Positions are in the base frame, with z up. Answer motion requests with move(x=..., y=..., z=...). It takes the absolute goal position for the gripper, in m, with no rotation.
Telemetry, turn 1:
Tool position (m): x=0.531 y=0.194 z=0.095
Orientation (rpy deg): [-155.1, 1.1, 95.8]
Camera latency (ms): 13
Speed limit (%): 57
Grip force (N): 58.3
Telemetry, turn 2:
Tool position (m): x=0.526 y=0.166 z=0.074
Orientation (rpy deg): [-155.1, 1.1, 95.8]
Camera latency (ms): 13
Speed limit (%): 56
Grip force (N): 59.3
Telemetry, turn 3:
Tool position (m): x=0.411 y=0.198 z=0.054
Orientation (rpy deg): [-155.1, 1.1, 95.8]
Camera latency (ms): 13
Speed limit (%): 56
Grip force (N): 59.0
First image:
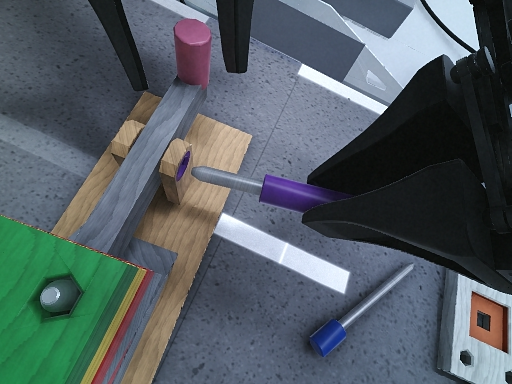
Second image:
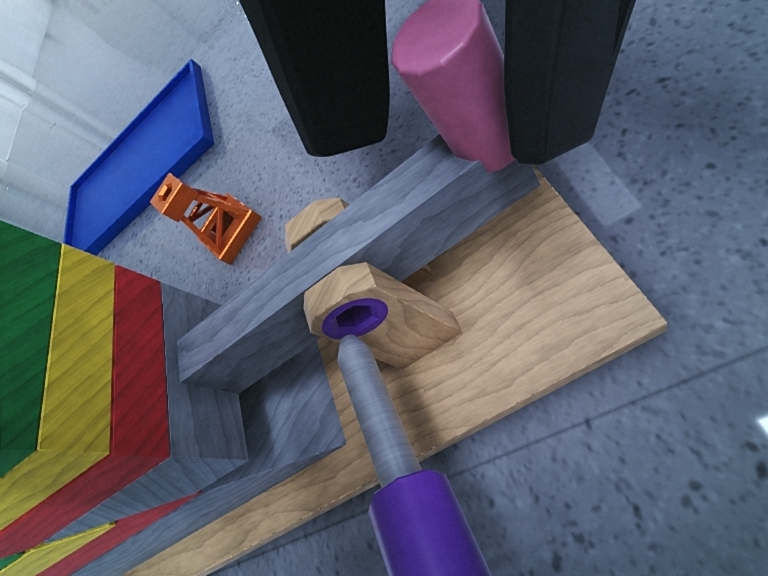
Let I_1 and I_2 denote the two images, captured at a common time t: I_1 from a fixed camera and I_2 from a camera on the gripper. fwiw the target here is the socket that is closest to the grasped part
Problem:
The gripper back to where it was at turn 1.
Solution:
move(x=0.531, y=0.194, z=0.095)

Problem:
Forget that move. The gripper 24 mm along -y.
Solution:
move(x=0.411, y=0.174, z=0.054)

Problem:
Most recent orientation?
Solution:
[-155.1, 1.1, 95.8]
